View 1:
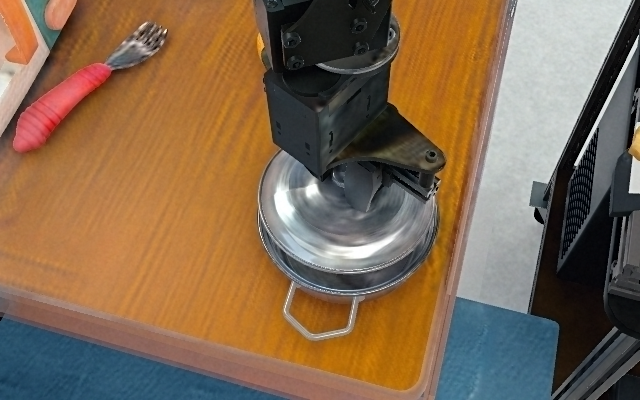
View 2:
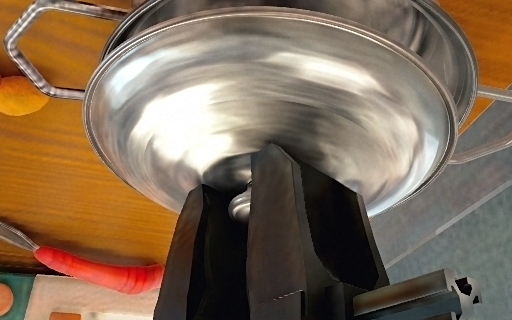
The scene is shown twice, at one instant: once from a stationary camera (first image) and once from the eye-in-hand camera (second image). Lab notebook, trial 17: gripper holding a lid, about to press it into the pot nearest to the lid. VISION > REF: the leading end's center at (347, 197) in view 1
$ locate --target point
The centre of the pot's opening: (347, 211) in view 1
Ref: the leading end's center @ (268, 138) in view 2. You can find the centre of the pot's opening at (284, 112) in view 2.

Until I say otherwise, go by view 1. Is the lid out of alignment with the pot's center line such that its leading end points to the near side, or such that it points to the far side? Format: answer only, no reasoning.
near side
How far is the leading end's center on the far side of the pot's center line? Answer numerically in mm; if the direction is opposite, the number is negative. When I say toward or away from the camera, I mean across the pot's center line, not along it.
4
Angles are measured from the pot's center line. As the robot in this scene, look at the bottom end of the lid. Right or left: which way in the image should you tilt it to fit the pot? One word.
right
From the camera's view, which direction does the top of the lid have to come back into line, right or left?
Left
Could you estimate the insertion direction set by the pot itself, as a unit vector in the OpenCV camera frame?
[0.04, 0.51, 0.86]
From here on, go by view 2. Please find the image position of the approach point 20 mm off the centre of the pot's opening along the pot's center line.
(284, 176)
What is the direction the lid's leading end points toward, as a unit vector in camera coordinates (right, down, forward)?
[0.07, -0.84, 0.54]
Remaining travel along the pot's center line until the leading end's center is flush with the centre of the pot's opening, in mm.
9 mm
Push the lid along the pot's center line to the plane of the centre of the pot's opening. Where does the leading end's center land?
(269, 111)
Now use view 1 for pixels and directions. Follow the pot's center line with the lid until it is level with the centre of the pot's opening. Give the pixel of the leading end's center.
(347, 205)
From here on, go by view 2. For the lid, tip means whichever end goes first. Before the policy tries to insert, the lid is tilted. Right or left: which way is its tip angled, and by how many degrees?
Right, 2 degrees
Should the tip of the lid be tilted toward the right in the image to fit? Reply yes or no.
no
